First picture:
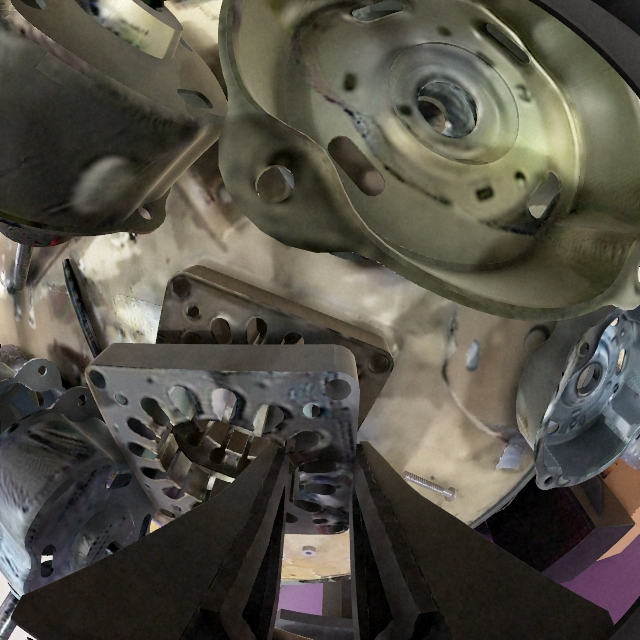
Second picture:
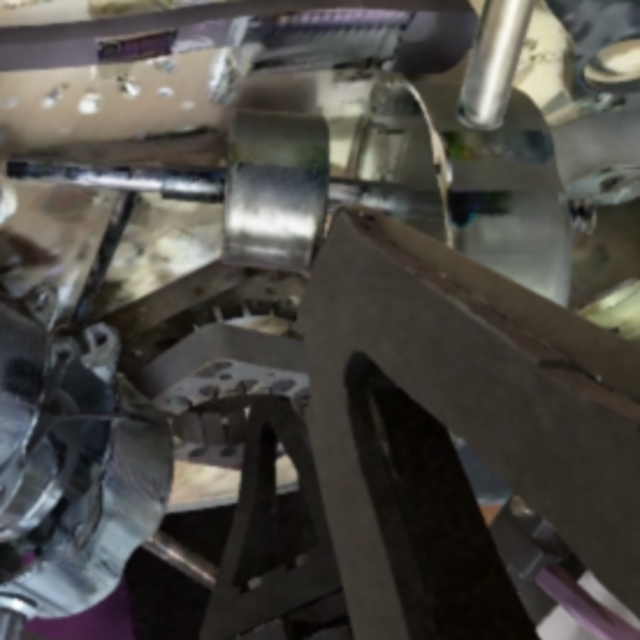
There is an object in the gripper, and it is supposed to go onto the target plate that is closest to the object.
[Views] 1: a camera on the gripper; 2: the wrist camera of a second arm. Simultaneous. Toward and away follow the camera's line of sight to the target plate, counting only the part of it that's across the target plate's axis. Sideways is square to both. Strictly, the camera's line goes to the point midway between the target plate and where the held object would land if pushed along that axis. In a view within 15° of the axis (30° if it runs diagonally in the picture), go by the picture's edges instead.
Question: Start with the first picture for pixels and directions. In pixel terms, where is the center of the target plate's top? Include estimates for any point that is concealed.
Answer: (248, 409)
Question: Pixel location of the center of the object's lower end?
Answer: (235, 445)
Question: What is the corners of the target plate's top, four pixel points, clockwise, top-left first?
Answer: (170, 264), (402, 355), (312, 504), (143, 439)
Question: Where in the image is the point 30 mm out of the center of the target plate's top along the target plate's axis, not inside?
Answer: (223, 473)
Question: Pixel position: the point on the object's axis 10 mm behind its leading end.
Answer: (228, 469)
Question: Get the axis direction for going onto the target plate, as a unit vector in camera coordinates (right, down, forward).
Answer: [0.04, -0.32, 0.95]
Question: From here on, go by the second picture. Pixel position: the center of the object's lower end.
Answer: (228, 387)
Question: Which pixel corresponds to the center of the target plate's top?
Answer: (241, 351)
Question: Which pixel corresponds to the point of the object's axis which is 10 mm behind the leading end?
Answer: (235, 415)
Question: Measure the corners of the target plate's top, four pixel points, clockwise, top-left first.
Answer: (90, 354), (289, 259), (390, 349), (202, 427)
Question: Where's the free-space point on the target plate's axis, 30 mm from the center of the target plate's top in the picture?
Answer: (266, 431)
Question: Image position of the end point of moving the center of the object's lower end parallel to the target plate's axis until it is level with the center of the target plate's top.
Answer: (221, 361)
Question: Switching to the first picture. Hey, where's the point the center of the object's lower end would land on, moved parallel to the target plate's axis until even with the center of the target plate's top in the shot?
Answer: (242, 426)
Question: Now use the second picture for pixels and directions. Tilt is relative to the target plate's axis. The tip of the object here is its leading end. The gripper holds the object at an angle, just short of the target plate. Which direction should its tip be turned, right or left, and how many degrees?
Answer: Left, 3 degrees
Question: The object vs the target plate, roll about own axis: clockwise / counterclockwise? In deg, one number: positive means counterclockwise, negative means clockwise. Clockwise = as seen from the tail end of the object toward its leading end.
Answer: 23
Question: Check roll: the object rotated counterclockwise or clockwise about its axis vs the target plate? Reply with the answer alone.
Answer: Counterclockwise
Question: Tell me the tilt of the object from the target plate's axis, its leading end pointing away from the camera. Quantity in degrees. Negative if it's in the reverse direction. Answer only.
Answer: -5
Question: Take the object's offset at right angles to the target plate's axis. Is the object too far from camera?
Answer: Yes
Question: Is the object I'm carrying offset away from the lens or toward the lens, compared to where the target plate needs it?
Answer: It's offset away from the lens.
